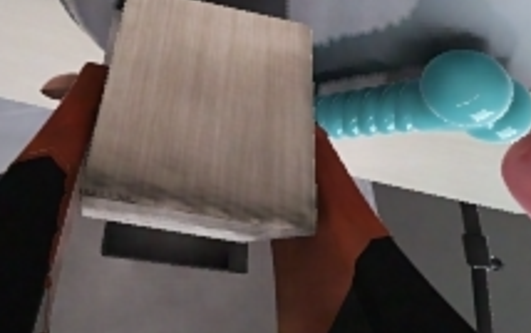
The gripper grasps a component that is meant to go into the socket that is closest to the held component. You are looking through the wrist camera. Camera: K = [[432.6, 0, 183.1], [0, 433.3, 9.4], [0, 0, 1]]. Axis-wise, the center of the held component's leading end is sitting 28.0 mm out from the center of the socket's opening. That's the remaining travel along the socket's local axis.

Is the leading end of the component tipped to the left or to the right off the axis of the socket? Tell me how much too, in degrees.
1 degree left

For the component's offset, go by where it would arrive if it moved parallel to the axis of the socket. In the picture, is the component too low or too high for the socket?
It's too high in the picture.

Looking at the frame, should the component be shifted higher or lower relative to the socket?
Lower

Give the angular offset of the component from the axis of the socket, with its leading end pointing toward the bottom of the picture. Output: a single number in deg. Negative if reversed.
3

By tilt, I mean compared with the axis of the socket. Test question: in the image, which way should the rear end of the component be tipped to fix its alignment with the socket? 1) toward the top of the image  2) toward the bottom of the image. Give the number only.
2

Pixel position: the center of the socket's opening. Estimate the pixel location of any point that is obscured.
(183, 184)

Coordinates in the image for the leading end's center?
(175, 144)

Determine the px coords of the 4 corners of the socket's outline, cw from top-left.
(127, 104), (253, 124), (247, 274), (99, 255)

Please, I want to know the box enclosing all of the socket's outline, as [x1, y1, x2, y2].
[99, 104, 253, 274]

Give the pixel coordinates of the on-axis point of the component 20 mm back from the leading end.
(188, 128)

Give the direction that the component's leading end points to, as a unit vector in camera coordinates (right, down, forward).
[-0.19, 0.49, 0.85]

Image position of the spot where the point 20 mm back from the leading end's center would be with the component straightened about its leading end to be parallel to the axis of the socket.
(187, 131)

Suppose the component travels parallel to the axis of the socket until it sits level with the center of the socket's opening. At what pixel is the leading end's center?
(163, 157)

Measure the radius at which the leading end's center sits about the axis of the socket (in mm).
12
